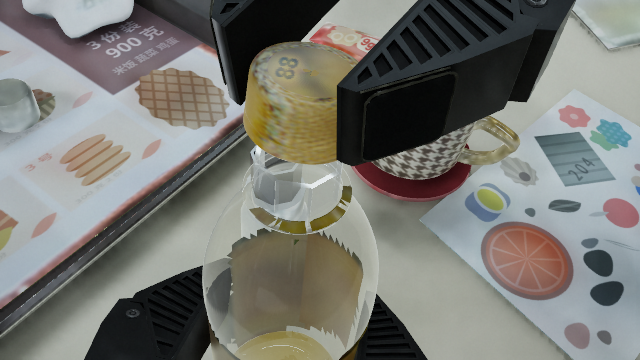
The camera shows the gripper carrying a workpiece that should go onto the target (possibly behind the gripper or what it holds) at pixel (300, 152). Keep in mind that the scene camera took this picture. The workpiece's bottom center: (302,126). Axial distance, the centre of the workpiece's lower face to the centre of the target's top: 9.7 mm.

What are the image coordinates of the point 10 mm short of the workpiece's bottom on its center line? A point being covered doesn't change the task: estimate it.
(308,94)
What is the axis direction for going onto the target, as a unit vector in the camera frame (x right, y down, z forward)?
[-0.08, 0.64, 0.76]
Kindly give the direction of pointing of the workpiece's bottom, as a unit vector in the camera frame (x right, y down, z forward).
[-0.16, 0.73, 0.66]
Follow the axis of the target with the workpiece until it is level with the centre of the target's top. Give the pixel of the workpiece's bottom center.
(300,151)
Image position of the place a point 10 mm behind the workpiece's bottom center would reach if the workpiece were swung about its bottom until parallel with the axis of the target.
(305,97)
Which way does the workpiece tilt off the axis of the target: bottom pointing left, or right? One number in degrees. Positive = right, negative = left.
-4
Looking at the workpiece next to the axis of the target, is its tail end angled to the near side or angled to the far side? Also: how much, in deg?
8° to the far side
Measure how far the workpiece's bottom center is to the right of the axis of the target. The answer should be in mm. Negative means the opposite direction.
0.2
